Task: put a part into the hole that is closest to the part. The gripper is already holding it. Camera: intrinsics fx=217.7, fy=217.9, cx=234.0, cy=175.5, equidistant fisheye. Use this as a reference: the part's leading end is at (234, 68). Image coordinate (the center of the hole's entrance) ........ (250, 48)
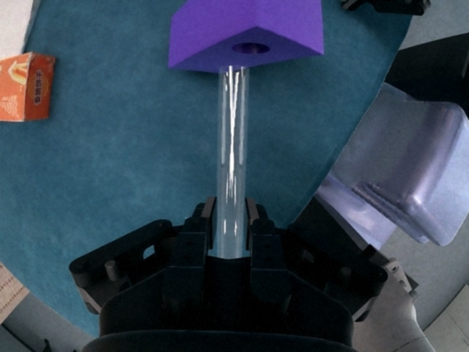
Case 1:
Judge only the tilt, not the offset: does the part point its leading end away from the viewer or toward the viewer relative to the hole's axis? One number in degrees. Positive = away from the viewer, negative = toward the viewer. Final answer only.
1.6
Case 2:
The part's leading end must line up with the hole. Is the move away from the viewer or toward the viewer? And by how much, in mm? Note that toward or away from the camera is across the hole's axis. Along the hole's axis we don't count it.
Unclear from this view: somewhere between 9.0 mm toward and 1.0 mm away. A closer look or another angle would help.
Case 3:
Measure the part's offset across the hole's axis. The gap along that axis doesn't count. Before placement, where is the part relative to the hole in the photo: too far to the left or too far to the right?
It's too far to the left.
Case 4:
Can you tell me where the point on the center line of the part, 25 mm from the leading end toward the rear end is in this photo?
(233, 105)
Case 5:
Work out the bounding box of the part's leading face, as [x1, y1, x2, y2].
[219, 64, 249, 71]
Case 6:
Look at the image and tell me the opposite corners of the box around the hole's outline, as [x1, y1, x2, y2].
[231, 42, 270, 54]
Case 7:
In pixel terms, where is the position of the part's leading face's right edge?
(249, 69)
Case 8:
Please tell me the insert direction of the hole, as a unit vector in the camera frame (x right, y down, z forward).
[0.02, -0.96, -0.27]
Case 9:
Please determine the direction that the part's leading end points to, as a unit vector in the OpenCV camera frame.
[0.03, -0.97, -0.25]
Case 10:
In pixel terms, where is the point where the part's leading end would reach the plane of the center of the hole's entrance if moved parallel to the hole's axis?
(234, 49)
